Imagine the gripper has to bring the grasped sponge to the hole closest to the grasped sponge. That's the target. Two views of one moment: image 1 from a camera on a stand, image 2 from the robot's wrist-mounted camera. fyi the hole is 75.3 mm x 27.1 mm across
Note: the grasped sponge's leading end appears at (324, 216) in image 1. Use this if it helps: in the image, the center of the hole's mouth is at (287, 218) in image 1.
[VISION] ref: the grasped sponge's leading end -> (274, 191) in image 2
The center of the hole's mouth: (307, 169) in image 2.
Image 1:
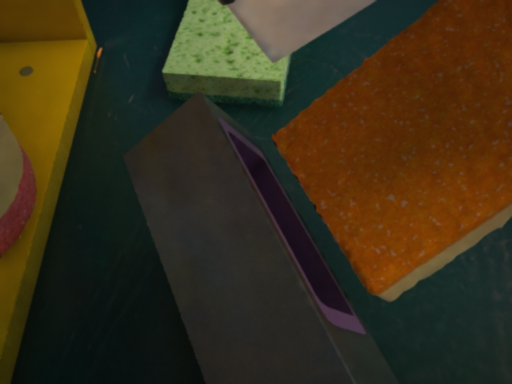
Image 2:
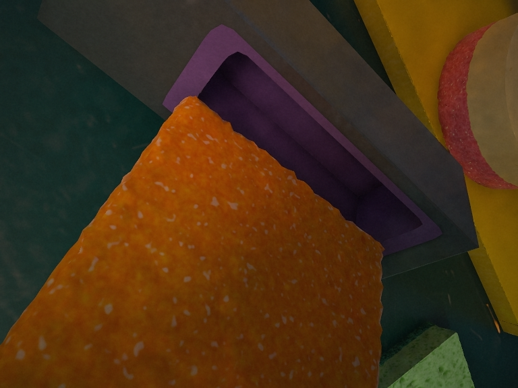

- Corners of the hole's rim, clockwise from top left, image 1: (225, 128), (263, 158), (355, 318), (320, 303)
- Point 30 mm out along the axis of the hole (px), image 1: (358, 165)
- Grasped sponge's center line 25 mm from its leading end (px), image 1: (385, 172)
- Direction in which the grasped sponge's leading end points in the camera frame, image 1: [-0.77, 0.60, 0.23]
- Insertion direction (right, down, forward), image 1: [-0.76, 0.60, 0.24]
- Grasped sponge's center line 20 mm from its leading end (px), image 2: (256, 248)
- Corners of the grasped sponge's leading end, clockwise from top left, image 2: (193, 88), (385, 243), (332, 265), (156, 136)
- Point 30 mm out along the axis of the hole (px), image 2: (287, 250)
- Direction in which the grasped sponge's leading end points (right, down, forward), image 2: [0.25, -0.69, 0.67]
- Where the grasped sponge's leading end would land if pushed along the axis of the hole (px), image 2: (282, 168)
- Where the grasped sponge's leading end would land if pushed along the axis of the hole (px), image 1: (300, 234)
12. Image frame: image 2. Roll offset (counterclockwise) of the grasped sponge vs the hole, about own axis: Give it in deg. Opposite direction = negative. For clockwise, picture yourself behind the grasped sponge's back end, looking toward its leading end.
2
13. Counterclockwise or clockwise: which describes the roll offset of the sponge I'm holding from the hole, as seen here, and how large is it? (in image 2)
Counterclockwise, 2°.
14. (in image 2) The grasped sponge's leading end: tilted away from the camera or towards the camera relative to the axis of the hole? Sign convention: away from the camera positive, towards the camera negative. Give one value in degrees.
-1
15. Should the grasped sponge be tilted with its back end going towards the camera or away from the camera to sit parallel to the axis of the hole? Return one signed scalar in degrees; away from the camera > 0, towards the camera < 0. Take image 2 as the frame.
-1
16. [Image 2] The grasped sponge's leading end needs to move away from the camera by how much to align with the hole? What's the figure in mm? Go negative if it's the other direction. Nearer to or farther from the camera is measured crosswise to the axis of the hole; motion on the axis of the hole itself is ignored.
-2
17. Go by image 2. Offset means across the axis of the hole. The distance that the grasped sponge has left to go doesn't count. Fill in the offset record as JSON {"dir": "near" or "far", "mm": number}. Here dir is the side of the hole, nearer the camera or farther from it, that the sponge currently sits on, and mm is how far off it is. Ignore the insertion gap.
{"dir": "far", "mm": 2}
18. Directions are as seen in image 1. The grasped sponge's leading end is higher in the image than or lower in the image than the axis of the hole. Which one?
Lower
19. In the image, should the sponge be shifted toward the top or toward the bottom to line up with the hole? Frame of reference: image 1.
Toward the top
